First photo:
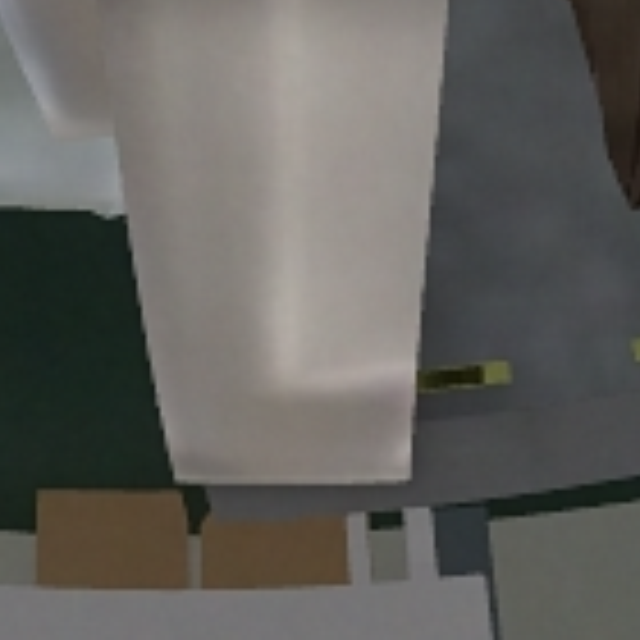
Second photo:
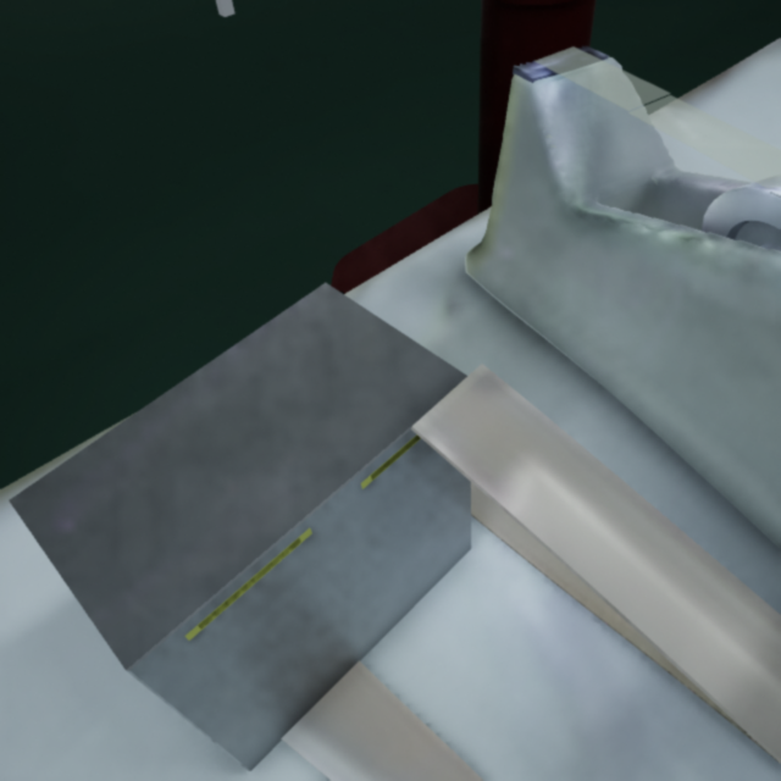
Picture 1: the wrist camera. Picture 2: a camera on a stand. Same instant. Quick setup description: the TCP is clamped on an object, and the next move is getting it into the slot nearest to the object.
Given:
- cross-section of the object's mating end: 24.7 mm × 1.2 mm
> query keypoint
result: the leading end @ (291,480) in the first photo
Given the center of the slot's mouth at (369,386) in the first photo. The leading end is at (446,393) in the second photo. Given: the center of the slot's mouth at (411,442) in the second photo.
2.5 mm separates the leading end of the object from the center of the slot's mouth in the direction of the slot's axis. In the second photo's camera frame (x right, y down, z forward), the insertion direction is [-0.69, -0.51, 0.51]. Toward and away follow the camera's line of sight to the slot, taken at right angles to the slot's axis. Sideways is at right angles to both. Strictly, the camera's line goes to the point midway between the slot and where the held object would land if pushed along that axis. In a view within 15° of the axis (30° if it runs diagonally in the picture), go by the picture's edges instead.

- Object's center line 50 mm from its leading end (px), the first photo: (270,231)
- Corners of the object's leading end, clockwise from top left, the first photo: (176,472), (408,475), (408,485), (175,481)
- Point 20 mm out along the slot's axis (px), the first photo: (377,332)
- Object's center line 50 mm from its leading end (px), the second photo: (634,552)
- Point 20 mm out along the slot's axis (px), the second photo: (478,493)
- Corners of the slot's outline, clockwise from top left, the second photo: (370,475), (449,406), (450,412), (371,480)
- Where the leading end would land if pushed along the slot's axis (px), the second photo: (437,387)
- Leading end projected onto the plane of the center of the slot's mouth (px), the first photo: (292,485)
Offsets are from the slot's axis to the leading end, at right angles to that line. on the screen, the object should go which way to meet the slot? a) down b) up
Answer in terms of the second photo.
a
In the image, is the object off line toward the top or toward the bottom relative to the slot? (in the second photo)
Toward the top
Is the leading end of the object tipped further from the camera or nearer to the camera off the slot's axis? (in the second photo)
Nearer
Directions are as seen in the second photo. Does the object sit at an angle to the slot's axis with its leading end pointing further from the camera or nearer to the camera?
Nearer
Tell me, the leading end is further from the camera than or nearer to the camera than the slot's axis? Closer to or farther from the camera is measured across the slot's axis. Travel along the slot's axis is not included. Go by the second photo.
Nearer
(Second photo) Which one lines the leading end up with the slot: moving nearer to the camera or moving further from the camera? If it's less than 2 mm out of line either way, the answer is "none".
Further
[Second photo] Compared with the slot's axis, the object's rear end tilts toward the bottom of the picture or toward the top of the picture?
Down
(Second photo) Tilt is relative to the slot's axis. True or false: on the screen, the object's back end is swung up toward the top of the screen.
False
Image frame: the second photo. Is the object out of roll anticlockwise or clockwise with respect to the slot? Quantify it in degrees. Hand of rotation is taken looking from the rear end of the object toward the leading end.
Clockwise, 6°
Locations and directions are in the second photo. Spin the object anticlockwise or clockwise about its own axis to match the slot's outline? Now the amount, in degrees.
Anticlockwise, 6°
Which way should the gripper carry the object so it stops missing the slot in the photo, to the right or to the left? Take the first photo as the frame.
It should carry it to the right.
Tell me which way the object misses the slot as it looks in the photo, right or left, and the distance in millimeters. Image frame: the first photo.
Left, 8.9 millimeters
